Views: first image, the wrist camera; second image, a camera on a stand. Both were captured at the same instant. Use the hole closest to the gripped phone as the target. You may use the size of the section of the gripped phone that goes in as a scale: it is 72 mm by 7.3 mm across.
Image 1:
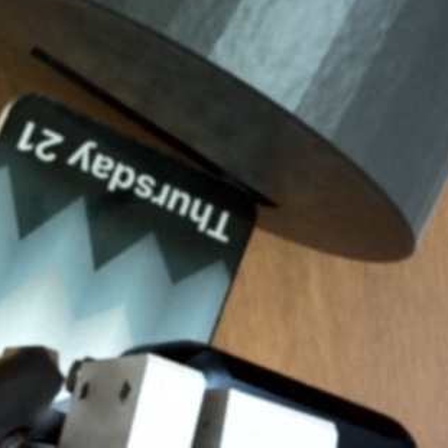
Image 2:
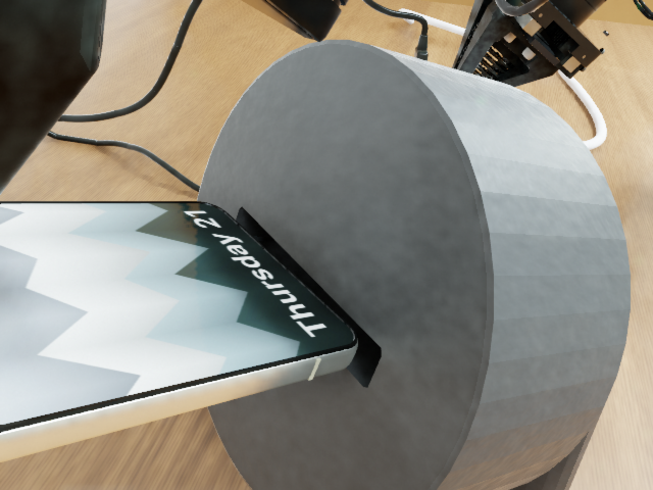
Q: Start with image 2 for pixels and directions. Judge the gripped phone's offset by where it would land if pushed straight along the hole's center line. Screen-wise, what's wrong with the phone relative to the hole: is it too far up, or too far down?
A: It's too far up on the screen.
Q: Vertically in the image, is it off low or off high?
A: High
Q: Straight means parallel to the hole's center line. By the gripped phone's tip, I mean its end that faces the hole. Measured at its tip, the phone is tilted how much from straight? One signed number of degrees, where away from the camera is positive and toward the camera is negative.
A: +6.9°
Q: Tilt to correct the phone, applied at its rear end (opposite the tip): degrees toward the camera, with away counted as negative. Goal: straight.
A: -6.9°
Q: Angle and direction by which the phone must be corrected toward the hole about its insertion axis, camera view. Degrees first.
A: 2.2° counterclockwise
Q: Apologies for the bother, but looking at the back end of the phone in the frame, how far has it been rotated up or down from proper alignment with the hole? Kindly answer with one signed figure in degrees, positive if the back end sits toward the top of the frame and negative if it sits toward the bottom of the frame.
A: -4.2°
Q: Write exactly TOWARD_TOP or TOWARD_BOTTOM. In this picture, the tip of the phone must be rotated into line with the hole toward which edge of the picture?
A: TOWARD_BOTTOM
